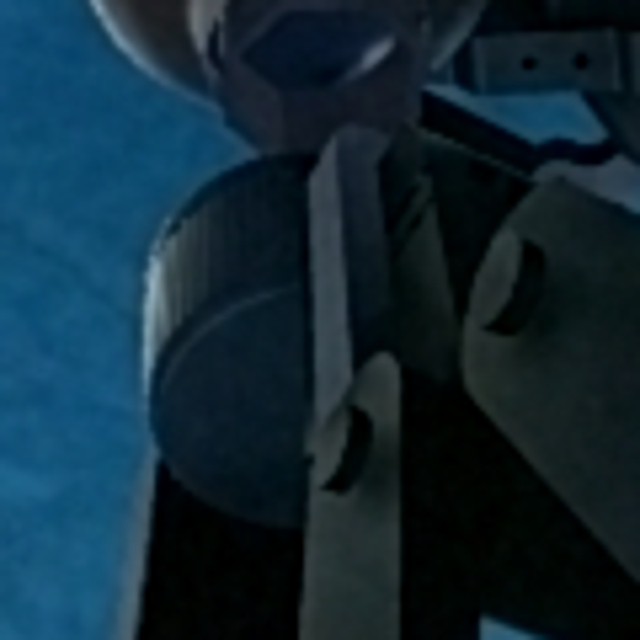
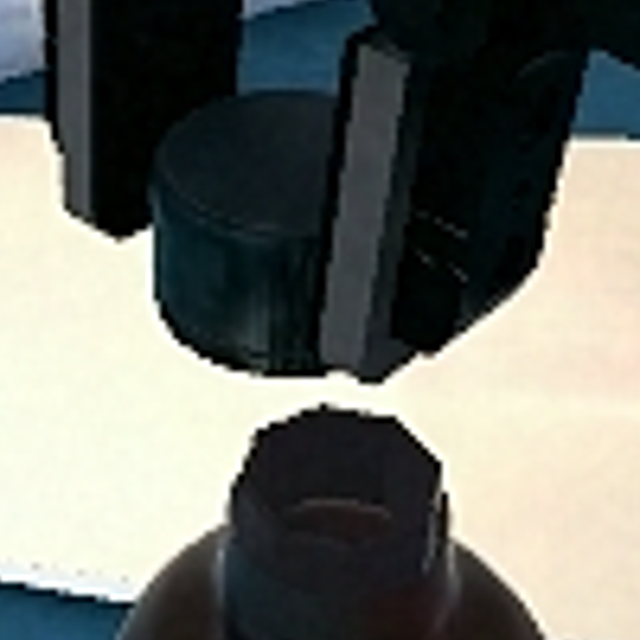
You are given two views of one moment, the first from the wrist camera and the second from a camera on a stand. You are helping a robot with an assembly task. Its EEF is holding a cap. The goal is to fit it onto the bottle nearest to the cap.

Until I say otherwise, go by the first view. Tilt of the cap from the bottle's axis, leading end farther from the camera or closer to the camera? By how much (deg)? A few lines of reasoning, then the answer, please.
If it were straight, the cap would be seen about 39° from end-on
It's seen about 38° from end-on
Its back end leans 39 - 38 = 1° closer to the camera, so its leading end points farther from the camera
Answer: Farther, 1°
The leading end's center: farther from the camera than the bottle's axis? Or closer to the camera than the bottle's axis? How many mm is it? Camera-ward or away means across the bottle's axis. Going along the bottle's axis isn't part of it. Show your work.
The first view: leading end at (298, 275), bottle at (324, 85)
The second view: leading end at (284, 292), bottle at (340, 474)
Let g be the gap along the axis, d the offset away from the first view's camera, and s the offset to the right in the first view
s ≈ -5.8 mm
In the first view it looks 18.1 mm out along the axis: 0.53 g + 0.85 d + 0.03 s = 18.1
In the second view it looks 20.1 mm out along the axis: 0.69 g + 0.03 d - 0.72 s = 20.1
Solving: g = 22.8 mm, d = 7.3 mm
Answer: Farther, 7.3 mm
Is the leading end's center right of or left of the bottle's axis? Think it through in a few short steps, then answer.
Leading end at (298, 275), bottle at (324, 85)
Gap along the axis ≈ 22.7 mm
Pushed straight on, it lands at (282, 147)
Its miss has a component of 50.6 px left
Scale that way ≈ 8.74 px/mm
Offset = 50.6 / 8.74 = 5.8 mm
Answer: Left
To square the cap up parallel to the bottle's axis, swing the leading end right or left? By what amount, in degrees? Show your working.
Leading end at (298, 275)
10 mm back along its center line: (305, 344)
If it were straight, that would be at (306, 345)
The difference has a component of 1.1 px left
At about 10.71 px/mm, that's 1.1 / 10.71 = 0.1 mm
Its back end leans asin(0.1 / 10) = 1° that way, so its leading end points right
Answer: Left, 1°
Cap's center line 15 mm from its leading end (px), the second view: (288, 184)
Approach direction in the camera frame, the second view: [0.08, 0.78, 0.61]
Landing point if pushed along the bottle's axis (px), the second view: (283, 434)
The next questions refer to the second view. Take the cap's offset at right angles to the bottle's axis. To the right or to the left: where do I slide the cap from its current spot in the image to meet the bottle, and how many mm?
To the right, 7.0 mm
